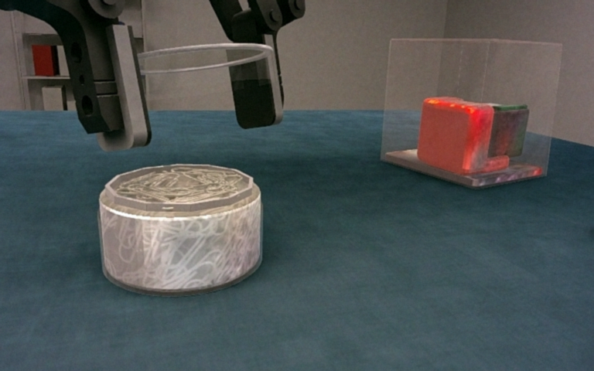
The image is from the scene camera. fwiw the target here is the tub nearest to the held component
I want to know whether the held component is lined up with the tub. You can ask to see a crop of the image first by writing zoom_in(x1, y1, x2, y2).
zoom_in(40, 0, 350, 310)
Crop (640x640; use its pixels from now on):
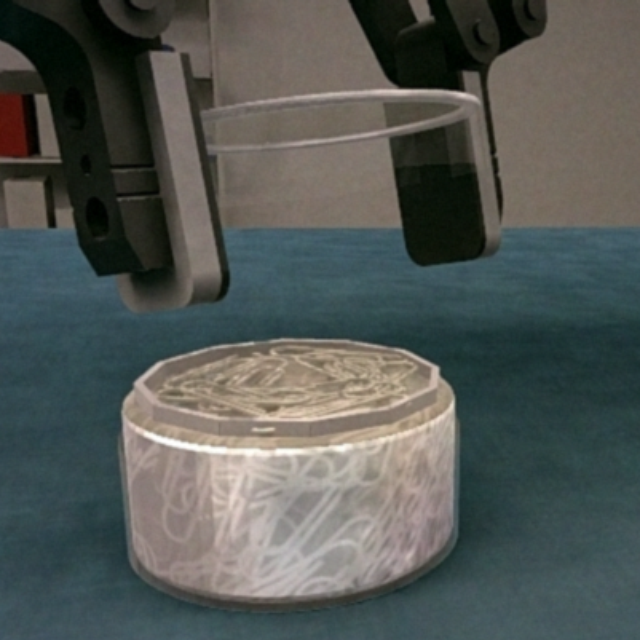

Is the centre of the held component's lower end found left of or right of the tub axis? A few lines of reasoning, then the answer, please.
Lower end at (324, 187), tub at (293, 374)
Gap along the axis ≈ 33.1 mm
Pushed straight on, it lands at (328, 361)
Its miss has a component of 34.8 px right
Scale that way ≈ 5.42 px/mm
Offset = 34.8 / 5.42 = 6.4 mm
=> right

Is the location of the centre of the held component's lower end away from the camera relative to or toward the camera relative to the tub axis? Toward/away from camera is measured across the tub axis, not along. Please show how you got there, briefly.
Lower end at (324, 187), tub at (293, 374)
Gap along the axis ≈ 33.1 mm
Pushed straight on, it lands at (328, 361)
Its miss has a component of 12.2 px away from the camera
Scale that way ≈ 1.41 px/mm
Offset = 12.2 / 1.41 = 8.7 mm
=> away

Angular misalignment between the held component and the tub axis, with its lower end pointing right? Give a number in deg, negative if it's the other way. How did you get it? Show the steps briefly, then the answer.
Lower end at (324, 187)
10 mm back along its center line: (315, 132)
If it were straight, that would be at (322, 131)
The difference has a component of 7.4 px left
At about 5.62 px/mm, that's 7.4 / 5.62 = 1.3 mm
Its tail end leans asin(1.3 / 10) = 7° that way, so its lower end points right
=> 7

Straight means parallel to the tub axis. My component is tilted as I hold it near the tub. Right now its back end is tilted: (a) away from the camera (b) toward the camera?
a

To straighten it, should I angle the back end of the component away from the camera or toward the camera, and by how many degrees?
Toward the camera, 9 degrees
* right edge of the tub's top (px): (441, 370)
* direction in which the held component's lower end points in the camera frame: [0.13, 0.98, 0.16]
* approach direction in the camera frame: [-0.04, 0.96, 0.28]
